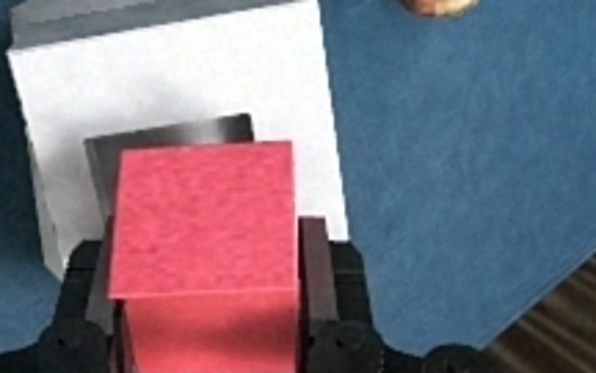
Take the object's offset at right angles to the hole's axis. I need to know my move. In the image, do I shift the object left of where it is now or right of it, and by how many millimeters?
Left of it, 7 mm
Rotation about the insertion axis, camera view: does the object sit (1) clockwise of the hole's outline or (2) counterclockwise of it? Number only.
1
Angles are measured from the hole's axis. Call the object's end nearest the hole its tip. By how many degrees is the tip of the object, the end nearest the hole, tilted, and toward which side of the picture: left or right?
3° to the left
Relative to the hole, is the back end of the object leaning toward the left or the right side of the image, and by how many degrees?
Toward the right side, 3 degrees
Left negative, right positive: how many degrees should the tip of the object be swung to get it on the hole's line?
3°
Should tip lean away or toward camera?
away
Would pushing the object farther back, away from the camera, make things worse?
No
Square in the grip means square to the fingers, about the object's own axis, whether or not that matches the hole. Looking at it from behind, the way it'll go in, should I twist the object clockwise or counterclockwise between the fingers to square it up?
clockwise
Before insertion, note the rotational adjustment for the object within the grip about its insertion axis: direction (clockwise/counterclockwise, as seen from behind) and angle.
Clockwise, 6°
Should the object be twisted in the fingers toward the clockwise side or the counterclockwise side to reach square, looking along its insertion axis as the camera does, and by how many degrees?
the clockwise side, 6 degrees
